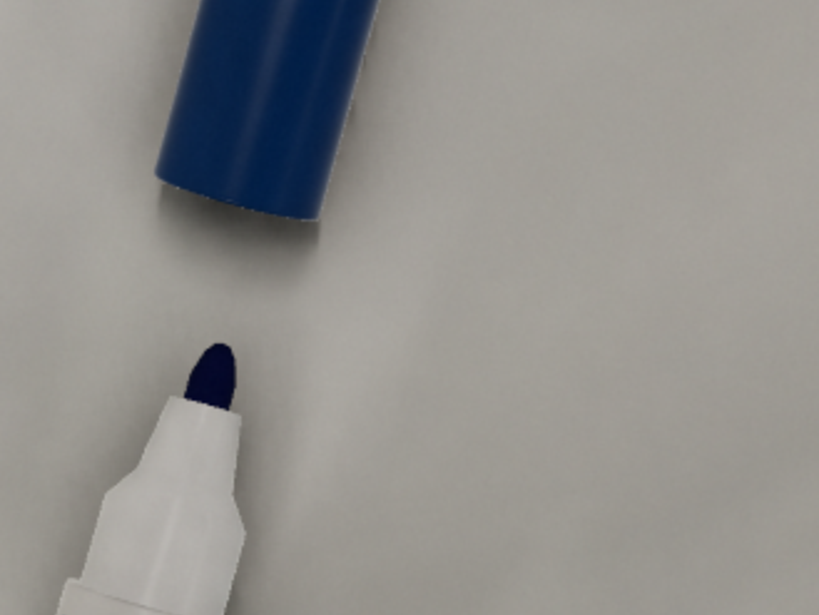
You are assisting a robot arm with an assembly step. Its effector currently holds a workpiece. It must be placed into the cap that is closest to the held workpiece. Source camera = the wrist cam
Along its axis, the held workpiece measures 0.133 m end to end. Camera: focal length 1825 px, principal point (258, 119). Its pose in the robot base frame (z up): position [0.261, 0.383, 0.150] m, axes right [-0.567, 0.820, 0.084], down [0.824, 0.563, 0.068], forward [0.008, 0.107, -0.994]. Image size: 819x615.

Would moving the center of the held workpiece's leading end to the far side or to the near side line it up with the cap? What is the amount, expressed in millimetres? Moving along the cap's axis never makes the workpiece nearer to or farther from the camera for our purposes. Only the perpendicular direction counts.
Can't tell exactly from this view: somewhere between 6.0 mm to the near side and 5.0 mm to the far side. A closer look or another angle would help.
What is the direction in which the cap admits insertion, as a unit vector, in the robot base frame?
[-0.94, -0.33, 0.00]
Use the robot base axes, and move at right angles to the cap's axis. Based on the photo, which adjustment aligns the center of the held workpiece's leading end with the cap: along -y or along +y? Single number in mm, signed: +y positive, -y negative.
-1.9
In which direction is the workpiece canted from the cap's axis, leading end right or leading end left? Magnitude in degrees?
1° right
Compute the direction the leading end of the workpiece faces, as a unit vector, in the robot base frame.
[-0.93, -0.29, -0.24]
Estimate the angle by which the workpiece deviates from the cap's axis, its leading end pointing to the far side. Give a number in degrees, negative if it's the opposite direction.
14
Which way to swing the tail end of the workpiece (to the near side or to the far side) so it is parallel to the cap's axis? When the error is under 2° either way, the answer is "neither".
Far side
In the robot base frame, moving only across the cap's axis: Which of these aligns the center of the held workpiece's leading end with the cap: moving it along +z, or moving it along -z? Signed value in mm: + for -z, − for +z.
3.9
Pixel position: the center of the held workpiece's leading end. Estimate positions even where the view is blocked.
(223, 342)
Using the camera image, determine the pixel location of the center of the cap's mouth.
(235, 197)
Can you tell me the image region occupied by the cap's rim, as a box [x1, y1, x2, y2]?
[165, 177, 306, 218]
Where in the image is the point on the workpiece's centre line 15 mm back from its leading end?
(178, 502)
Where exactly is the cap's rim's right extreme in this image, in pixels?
(306, 217)
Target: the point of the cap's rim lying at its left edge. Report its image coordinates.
(164, 178)
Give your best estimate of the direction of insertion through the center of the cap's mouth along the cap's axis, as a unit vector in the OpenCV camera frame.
[0.26, -0.96, -0.05]
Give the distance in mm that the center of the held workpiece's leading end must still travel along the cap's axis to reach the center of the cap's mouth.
12.9 mm
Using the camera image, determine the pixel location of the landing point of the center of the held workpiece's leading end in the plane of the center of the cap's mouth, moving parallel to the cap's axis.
(260, 208)
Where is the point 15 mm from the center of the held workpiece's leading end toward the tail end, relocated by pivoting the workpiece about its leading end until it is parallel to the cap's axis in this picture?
(181, 498)
